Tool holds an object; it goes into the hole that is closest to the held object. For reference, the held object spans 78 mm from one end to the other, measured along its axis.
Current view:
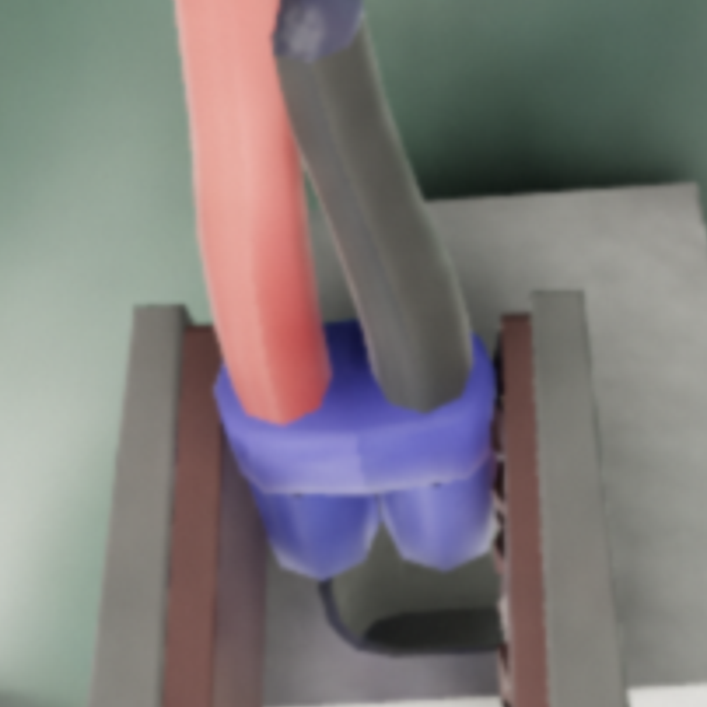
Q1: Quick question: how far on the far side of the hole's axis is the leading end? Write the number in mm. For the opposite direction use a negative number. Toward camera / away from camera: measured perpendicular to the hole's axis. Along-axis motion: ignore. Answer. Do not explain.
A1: 4.4

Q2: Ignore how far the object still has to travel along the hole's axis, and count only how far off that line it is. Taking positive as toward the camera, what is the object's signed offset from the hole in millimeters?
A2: -4.4 mm

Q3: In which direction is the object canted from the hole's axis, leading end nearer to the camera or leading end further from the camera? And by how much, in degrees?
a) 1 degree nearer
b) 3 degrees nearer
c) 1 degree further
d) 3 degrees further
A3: d

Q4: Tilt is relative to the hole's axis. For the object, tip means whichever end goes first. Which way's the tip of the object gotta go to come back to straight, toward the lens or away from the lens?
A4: Toward

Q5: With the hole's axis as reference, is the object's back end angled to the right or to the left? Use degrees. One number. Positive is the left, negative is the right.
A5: 1

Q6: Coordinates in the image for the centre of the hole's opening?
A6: [461, 579]

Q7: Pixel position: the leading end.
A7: [382, 523]

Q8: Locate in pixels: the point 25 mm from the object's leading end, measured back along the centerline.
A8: [351, 369]

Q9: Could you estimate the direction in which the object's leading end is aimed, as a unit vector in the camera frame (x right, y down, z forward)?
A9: [0.10, 0.57, 0.81]

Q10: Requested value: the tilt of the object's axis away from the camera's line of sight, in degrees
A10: 23

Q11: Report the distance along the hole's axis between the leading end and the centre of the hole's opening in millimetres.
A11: 1.3 mm

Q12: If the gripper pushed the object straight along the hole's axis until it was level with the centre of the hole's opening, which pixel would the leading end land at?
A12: [383, 531]

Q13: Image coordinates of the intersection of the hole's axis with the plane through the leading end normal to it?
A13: [461, 571]
